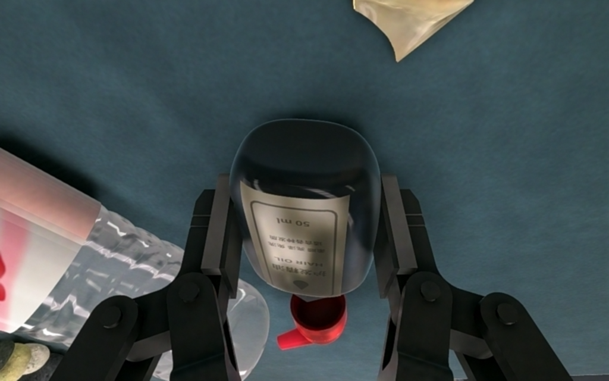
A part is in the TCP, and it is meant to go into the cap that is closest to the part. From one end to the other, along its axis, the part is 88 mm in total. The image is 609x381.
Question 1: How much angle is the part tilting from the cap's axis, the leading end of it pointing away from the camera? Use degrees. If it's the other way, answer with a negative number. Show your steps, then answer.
Leading end at (311,275)
50 mm back along its center line: (307,220)
If it were straight, that would be at (297,212)
The difference has a component of 8.9 px closer to the camera
At about 2.1 px/mm, that's 8.9 / 2.1 = 4.2 mm
Its back end leans asin(4.2 / 50) = 5° that way, so its leading end points farther from the camera
So: 5
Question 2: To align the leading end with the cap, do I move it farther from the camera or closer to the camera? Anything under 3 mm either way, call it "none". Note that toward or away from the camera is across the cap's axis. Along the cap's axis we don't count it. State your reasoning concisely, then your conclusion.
Leading end at (311,275), cap at (317,302)
Gap along the axis ≈ 34.6 mm
Pushed straight in, it lands at (318,305)
Its miss has a component of 2.8 px closer to the camera
Scale that way ≈ 1.71 px/mm
Offset = 2.8 / 1.71 = 1.6 mm
So: none
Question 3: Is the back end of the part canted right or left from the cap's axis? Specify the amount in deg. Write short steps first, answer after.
Leading end at (311,275)
50 mm back along its center line: (307,220)
If it were straight, that would be at (297,212)
The difference has a component of 8.1 px right
At about 2.65 px/mm, that's 8.1 / 2.65 = 3.1 mm
Its back end leans asin(3.1 / 50) = 4° that way, so its leading end points left
So: Right, 4 degrees
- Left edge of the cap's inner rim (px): (293,308)
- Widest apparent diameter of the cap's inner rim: 50 px
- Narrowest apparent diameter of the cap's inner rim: 47 px
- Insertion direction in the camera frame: [0.12, 0.66, 0.74]
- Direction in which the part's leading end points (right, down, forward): [0.05, 0.60, 0.80]
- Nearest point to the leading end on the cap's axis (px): (311,272)
